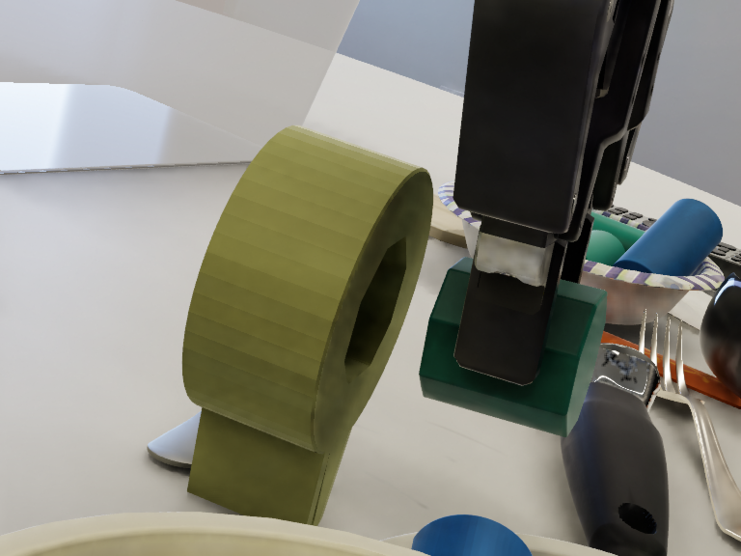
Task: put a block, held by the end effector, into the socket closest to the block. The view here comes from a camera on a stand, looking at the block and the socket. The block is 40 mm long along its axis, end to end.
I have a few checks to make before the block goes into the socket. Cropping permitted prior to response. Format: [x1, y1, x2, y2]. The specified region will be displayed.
[290, 100, 650, 460]
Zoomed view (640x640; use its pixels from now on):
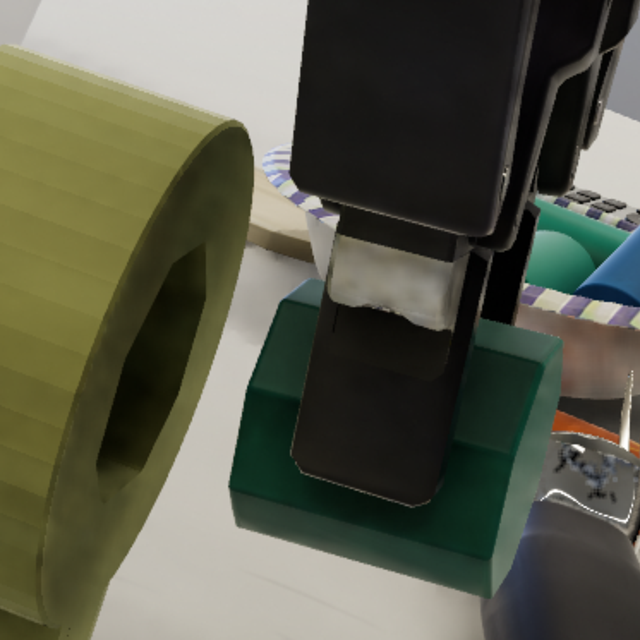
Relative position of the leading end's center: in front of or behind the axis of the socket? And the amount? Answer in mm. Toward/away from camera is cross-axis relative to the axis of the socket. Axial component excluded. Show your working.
Leading end at [269, 404], socket at [153, 377]
Gap along the axis ≈ 18.3 mm
Pushed straight in, it lands at [157, 363]
Its miss has a component of 0.8 px toward the viewer
Scale that way ≈ 1.4 px/mm
Offset = 0.8 / 1.4 = 0.6 mm
So: 0.6 mm in front
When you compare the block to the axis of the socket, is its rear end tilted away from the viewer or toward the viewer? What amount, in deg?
2° toward
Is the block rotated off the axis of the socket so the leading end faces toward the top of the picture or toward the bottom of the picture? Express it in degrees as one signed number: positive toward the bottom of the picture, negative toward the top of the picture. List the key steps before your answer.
Leading end at [269, 404]
30 mm back along its center line: [461, 456]
If it were straight, that would be at [456, 474]
The difference has a component of 18.4 px toward the top of the picture
At about 6.76 px/mm, that's 18.4 / 6.76 = 2.7 mm
Its rear end leans asin(2.7 / 30) = 5° that way, so its leading end points toward the bottom of the picture
So: +5
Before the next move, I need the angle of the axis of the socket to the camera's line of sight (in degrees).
78
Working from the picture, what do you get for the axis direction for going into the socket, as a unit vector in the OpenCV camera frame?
[-0.92, -0.33, 0.23]
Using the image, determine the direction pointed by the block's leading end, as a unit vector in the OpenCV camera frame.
[-0.93, -0.24, 0.26]
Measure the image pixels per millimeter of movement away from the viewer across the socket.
1.4
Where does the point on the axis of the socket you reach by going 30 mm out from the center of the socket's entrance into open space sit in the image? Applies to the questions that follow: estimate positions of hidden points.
[336, 445]
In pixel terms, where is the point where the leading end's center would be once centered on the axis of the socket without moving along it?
[264, 418]
